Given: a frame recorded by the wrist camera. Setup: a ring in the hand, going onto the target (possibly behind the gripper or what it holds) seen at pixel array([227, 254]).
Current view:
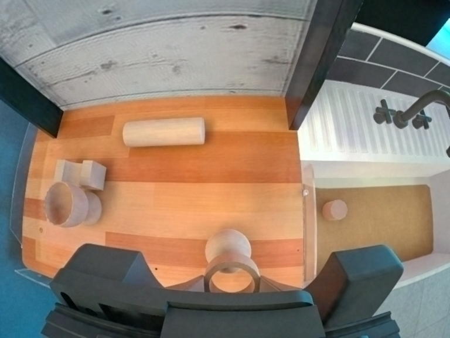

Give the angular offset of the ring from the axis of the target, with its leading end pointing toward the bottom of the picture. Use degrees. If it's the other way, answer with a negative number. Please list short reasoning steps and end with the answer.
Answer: Leading end at (231, 275)
10 mm back along its center line: (231, 282)
If it were straight, that would be at (231, 278)
The difference has a component of 3.8 px toward the bottom of the picture
At about 1.28 px/mm, that's 3.8 / 1.28 = 3.0 mm
Its back end leans asin(3.0 / 10) = 17° that way, so its leading end points toward the top of the picture
Final answer: -17

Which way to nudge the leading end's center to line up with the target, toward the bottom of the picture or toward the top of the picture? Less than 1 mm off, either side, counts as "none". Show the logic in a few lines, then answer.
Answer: Leading end at (231, 275), target at (227, 254)
Gap along the axis ≈ 8.3 mm
Pushed straight on, it lands at (231, 273)
Its miss has a component of 19.2 px toward the bottom of the picture
Scale that way ≈ 1.19 px/mm
Offset = 19.2 / 1.19 = 16.1 mm
Final answer: up
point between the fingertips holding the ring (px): (230, 280)
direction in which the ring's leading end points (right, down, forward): [0.03, -0.05, 1.00]
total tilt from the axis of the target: 17°
